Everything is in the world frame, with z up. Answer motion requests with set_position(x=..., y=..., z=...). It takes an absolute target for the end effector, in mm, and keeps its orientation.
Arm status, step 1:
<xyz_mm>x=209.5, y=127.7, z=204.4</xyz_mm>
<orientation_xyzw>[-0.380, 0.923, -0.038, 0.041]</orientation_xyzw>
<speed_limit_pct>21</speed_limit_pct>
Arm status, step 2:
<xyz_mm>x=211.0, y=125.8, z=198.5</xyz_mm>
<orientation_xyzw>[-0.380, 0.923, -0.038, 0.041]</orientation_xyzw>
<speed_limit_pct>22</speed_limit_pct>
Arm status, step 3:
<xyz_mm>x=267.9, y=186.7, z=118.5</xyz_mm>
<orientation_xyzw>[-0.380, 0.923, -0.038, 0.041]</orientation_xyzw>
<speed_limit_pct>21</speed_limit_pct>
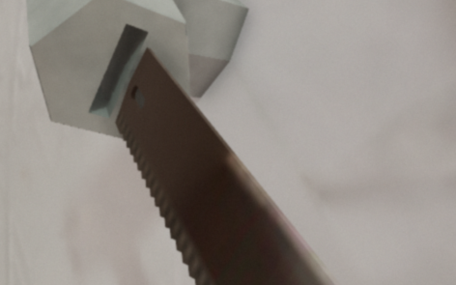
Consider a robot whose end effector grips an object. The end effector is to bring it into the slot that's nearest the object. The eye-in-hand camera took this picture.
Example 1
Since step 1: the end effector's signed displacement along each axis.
x=58.4, y=59.0, z=-85.9
